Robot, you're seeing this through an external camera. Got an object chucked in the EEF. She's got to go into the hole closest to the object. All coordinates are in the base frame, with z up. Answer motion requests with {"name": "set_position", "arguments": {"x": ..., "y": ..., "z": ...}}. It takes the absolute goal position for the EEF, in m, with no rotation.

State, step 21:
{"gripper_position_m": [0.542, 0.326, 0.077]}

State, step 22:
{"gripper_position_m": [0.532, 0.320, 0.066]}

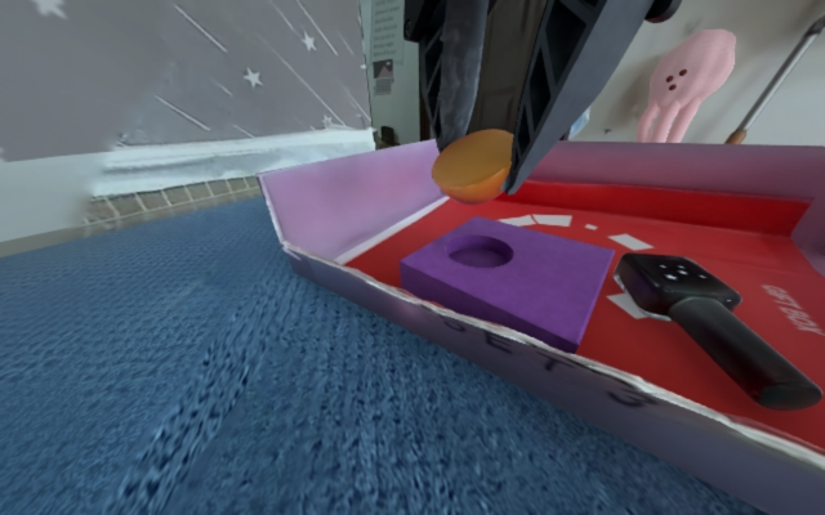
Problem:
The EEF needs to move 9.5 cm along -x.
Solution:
{"name": "set_position", "arguments": {"x": 0.437, "y": 0.320, "z": 0.066}}
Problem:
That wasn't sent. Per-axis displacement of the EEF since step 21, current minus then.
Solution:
[-0.010, -0.006, -0.011]
